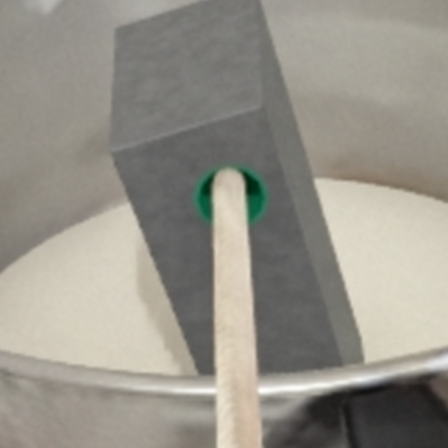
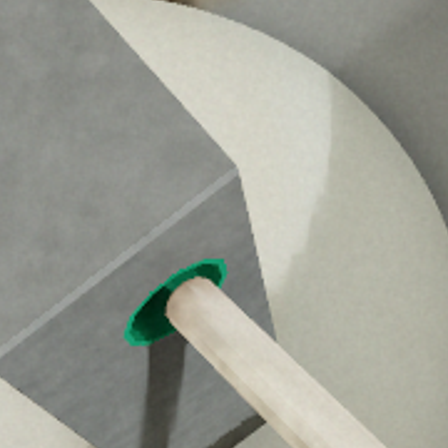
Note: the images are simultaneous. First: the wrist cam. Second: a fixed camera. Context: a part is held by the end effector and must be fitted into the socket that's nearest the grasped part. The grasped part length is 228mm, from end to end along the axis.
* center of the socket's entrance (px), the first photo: (231, 198)
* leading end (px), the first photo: (228, 182)
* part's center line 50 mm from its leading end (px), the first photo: (231, 291)
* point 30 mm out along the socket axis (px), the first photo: (234, 306)
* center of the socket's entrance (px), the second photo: (176, 303)
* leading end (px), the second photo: (185, 297)
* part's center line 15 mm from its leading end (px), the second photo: (292, 402)
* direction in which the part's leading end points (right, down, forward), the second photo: [-0.55, -0.63, 0.54]
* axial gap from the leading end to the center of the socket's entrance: 1.6 mm
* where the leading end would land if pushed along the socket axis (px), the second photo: (175, 284)
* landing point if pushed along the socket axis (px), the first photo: (228, 177)
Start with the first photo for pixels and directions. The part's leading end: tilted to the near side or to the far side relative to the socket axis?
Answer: far side
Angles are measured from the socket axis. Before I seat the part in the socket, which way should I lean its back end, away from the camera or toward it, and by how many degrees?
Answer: Away from the camera, by 15.0 degrees.
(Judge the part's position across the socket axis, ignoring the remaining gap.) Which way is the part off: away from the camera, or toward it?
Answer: toward
